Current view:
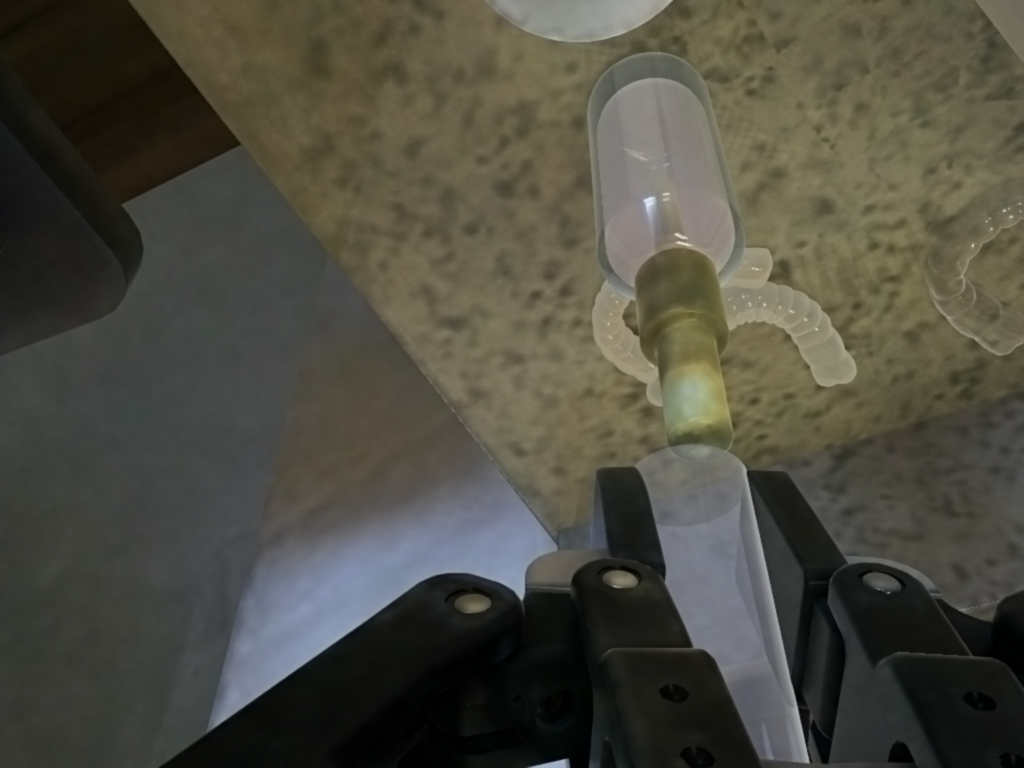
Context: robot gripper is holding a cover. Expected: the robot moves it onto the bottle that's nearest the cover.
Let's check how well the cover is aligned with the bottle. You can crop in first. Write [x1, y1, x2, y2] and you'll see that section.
[440, 360, 830, 750]
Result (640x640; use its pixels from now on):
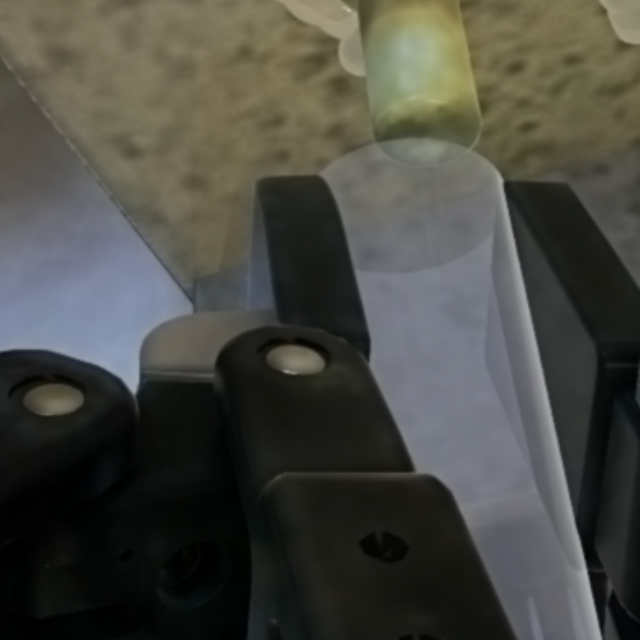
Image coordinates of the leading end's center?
x=402, y=208
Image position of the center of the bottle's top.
x=428, y=136
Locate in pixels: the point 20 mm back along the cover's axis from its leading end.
x=428, y=367
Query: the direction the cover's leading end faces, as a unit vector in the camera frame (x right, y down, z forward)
[0.01, -0.67, 0.74]
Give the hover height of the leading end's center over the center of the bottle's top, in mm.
14.7
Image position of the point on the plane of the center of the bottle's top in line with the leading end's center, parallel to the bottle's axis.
x=389, y=106
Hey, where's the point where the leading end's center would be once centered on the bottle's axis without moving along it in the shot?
x=443, y=237
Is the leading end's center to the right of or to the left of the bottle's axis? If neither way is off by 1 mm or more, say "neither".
Left
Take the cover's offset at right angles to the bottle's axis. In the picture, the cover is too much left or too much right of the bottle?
Too much left
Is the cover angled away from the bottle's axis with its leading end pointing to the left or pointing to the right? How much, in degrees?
1.4° left
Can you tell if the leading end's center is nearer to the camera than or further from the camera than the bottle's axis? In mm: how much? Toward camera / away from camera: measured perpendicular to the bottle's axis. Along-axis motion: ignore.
5.6 mm nearer
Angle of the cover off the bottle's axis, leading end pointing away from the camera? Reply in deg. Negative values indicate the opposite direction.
0.8
